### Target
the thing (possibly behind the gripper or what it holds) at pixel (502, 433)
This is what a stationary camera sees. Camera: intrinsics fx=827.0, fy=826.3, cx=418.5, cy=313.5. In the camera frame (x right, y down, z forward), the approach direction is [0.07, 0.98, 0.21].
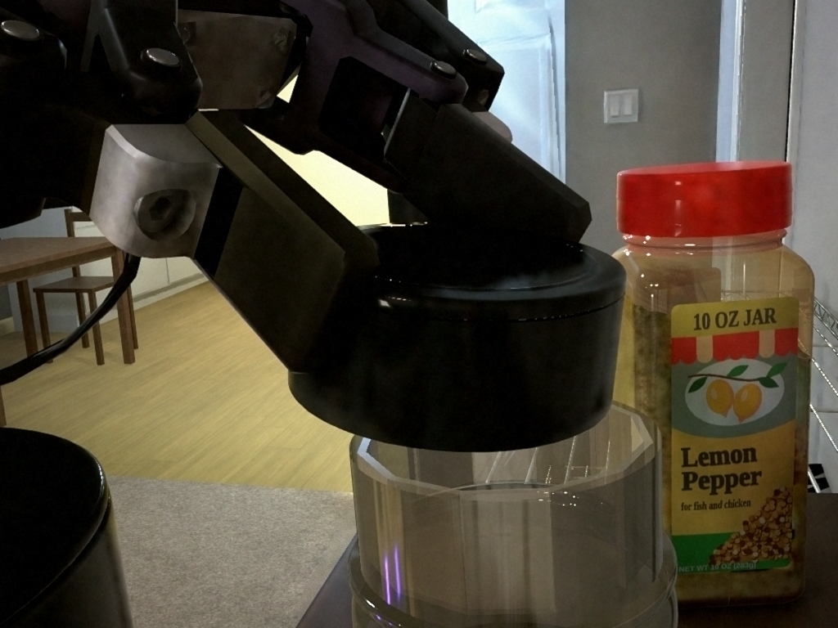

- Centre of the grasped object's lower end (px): (449, 380)
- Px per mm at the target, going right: 6.1
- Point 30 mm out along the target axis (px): (492, 254)
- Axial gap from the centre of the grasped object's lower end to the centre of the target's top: 8.1 mm
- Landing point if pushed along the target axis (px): (452, 425)
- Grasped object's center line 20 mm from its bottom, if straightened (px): (441, 264)
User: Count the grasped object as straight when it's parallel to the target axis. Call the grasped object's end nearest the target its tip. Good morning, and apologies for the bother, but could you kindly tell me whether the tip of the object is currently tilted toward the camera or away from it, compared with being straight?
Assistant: Away
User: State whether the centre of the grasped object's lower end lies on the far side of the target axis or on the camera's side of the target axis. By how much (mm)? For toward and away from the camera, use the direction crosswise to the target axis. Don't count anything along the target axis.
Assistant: Far side, 5.1 mm
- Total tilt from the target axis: 9°
